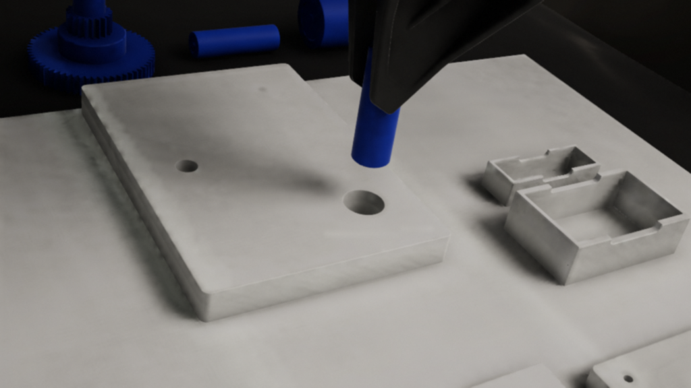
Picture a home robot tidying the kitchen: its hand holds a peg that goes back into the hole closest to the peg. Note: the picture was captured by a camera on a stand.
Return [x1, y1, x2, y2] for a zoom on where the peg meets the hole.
[290, 70, 460, 240]
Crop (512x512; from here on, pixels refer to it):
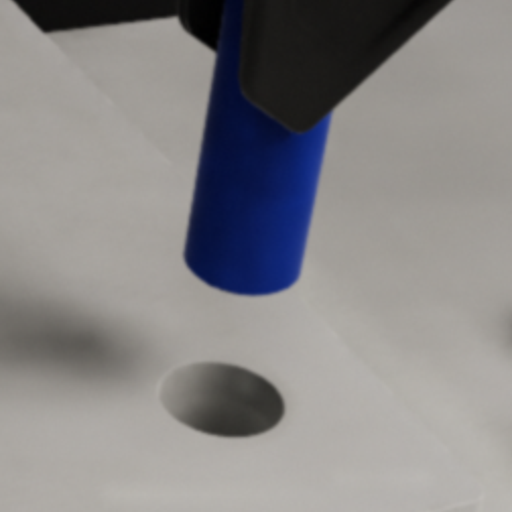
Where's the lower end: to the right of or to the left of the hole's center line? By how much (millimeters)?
0.8 mm left
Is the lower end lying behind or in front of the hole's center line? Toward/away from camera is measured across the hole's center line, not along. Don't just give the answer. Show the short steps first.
Lower end at (241, 264), hole at (221, 398)
Gap along the axis ≈ 18.2 mm
Pushed straight in, it lands at (219, 375)
Its miss has a component of 21.7 px away from the viewer
Scale that way ≈ 4.15 px/mm
Offset = 21.7 / 4.15 = 5.2 mm
So: Behind
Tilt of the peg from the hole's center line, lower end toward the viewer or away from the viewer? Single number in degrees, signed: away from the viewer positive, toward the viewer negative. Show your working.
Lower end at (241, 264)
20 mm back along its center line: (265, 135)
If it were straight, that would be at (268, 134)
The difference has a component of 1.3 px toward the viewer
At about 3.76 px/mm, that's 1.3 / 3.76 = 0.3 mm
Its back end leans asin(0.3 / 20) = 1° that way, so its lower end points away from the viewer
So: 1
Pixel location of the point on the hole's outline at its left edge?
(158, 385)
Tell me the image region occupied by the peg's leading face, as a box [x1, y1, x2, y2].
[183, 231, 300, 298]
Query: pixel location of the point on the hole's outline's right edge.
(283, 410)
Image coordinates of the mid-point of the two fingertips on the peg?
(239, 78)
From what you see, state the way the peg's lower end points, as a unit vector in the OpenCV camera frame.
[-0.13, 0.81, 0.58]
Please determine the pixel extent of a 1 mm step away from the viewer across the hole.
4.2
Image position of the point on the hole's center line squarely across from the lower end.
(244, 286)
